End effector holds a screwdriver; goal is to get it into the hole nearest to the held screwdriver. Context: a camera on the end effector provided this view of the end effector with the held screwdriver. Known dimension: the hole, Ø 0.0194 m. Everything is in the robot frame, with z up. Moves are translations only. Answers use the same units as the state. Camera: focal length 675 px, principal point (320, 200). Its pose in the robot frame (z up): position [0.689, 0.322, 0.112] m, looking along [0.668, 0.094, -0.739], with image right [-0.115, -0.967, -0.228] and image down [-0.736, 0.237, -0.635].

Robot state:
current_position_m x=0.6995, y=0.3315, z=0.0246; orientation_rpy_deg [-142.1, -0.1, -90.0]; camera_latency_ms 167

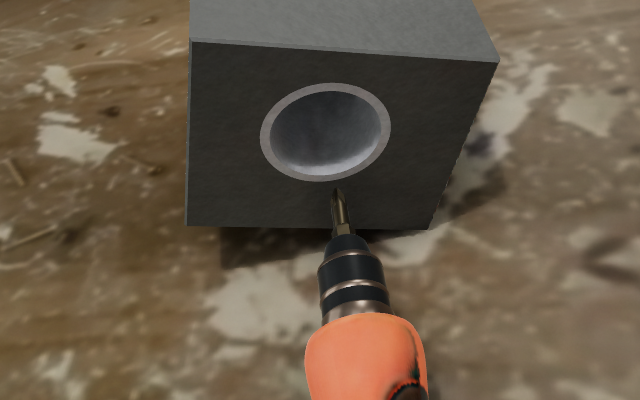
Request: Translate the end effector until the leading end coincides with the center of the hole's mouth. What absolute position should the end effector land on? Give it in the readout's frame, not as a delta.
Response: x=0.7016, y=0.3306, z=0.0361

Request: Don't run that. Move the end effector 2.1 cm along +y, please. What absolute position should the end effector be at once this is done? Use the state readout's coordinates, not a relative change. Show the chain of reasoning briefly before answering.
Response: Now at x=0.6995, y=0.3315, z=0.0246
Move by x=0.0000, y=0.0210, z=0.0000
x: 0.6995 + 0.0000 = 0.6995
y: 0.3315 + 0.0210 = 0.3525
z: 0.0246 + 0.0000 = 0.0246
Answer: x=0.6995, y=0.3525, z=0.0246
